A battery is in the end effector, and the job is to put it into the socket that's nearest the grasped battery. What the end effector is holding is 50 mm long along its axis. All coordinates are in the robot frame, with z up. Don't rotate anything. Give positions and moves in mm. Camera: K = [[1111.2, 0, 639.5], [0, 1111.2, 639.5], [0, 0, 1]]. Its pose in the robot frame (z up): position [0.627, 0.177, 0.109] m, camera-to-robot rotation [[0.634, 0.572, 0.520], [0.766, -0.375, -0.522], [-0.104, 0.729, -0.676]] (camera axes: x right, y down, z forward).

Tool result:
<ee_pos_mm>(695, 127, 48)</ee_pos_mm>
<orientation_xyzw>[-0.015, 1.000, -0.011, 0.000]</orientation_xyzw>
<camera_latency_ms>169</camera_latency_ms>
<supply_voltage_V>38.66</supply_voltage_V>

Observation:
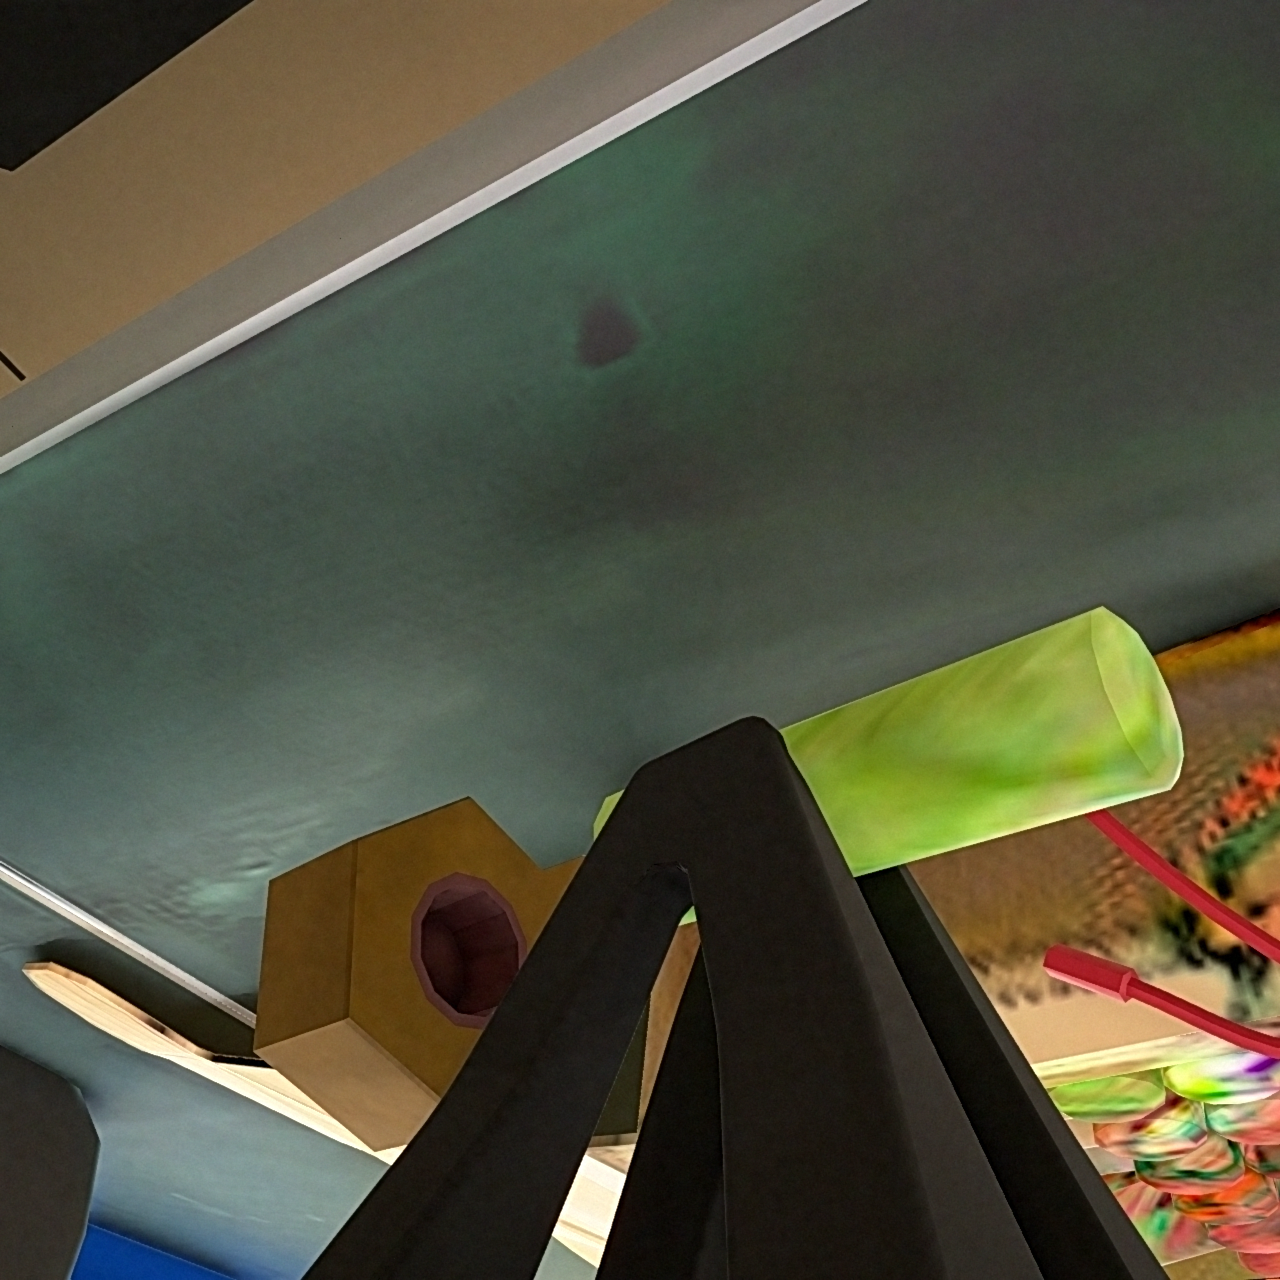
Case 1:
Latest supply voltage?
38.66 V
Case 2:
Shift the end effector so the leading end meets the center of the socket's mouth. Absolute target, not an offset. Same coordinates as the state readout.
(703, 95, 46)
